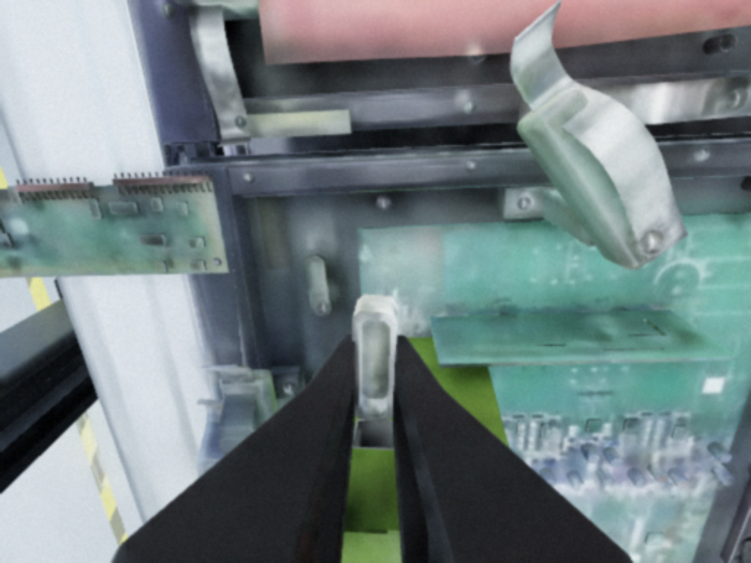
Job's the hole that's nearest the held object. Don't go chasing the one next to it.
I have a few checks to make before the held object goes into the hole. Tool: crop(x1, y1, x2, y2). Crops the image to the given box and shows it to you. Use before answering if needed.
crop(230, 220, 510, 500)
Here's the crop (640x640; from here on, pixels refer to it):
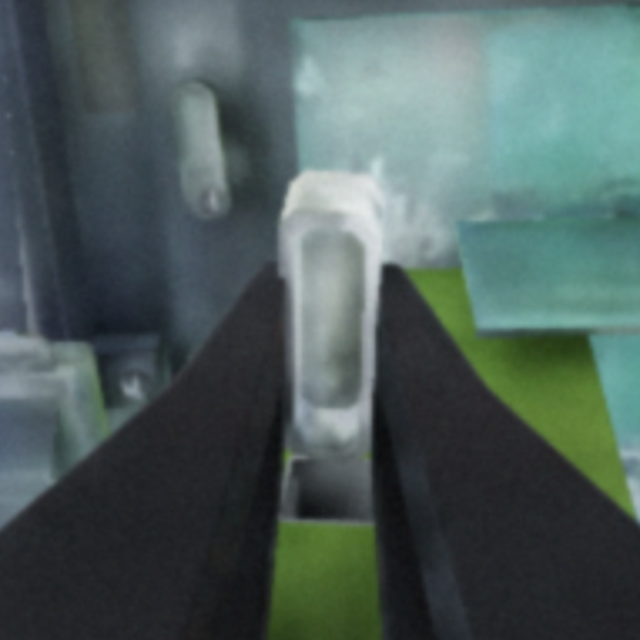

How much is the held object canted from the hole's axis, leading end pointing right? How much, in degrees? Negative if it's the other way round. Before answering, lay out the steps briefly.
Leading end at (328, 429)
30 mm back along its center line: (333, 233)
If it were straight, that would be at (316, 221)
The difference has a component of 15.9 px right
At about 8.57 px/mm, that's 15.9 / 8.57 = 1.9 mm
Its back end leans asin(1.9 / 30) = 4° that way, so its leading end points left
So: -4

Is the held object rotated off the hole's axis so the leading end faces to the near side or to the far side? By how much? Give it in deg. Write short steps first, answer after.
Leading end at (328, 429)
30 mm back along its center line: (333, 233)
If it were straight, that would be at (316, 221)
The difference has a component of 11.8 px to the near side
At about 3.86 px/mm, that's 11.8 / 3.86 = 3.1 mm
Its back end leans asin(3.1 / 30) = 6° that way, so its leading end points to the far side
So: 6° to the far side

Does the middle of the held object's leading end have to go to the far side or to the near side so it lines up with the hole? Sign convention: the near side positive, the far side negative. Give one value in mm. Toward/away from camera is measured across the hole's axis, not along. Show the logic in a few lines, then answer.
Leading end at (328, 429), hole at (331, 489)
Gap along the axis ≈ 12.1 mm
Pushed straight in, it lands at (333, 503)
Its miss has a component of 14.2 px to the near side
Scale that way ≈ 5.26 px/mm
Offset = 14.2 / 5.26 = 2.7 mm
So: -2.7

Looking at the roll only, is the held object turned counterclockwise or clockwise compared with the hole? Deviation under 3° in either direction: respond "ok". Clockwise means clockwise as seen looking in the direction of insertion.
ok

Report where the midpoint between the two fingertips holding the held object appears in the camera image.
(330, 300)

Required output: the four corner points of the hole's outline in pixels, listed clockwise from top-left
(292, 458), (379, 461), (374, 522), (280, 518)

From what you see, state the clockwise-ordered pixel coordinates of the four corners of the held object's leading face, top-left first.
(293, 398), (371, 404), (366, 462), (283, 455)

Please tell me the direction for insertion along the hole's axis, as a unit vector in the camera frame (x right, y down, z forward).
[0.05, 0.93, 0.37]

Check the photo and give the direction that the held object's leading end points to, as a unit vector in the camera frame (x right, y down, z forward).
[-0.02, 0.89, 0.46]

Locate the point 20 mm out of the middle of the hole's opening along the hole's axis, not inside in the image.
(324, 365)
